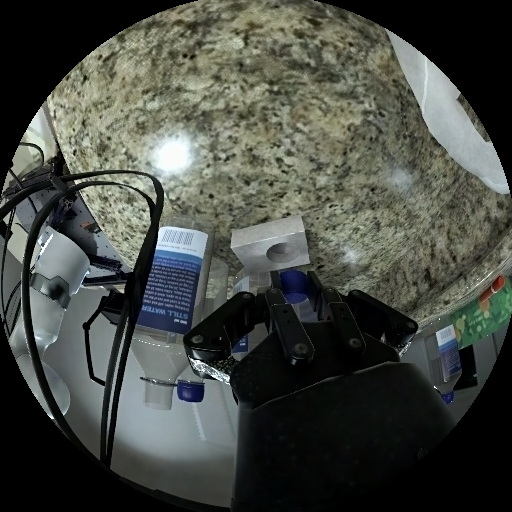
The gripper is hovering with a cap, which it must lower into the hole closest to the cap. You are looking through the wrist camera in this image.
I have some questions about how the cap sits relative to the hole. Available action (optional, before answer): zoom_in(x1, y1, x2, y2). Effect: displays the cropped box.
zoom_in(240, 210, 350, 320)
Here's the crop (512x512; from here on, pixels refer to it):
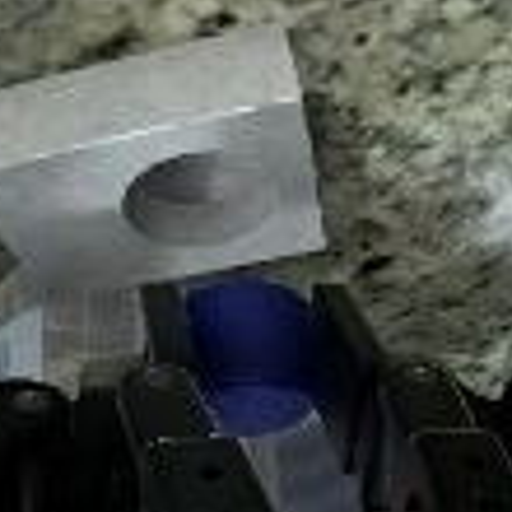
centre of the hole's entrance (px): [201, 203]
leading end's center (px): [238, 316]
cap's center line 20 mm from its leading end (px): [245, 405]
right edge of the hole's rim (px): [279, 193]
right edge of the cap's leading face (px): [311, 308]
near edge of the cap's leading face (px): [234, 276]
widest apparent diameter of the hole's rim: 157 px
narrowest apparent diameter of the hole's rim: 95 px
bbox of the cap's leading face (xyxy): [164, 275, 311, 350]
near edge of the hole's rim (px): [193, 152]
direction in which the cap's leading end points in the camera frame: [0.03, -0.80, 0.61]
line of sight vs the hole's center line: 53.0°
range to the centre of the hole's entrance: 19.4 cm
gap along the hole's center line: 32.8 mm
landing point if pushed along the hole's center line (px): [221, 190]
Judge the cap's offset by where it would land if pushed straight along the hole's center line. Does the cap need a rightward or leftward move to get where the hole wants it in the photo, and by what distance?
Leftward, 5.1 mm
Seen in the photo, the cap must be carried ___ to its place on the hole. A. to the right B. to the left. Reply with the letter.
B
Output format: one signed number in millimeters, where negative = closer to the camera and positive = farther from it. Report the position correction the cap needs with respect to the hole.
3.8
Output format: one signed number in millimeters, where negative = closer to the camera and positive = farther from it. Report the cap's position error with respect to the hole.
-3.8
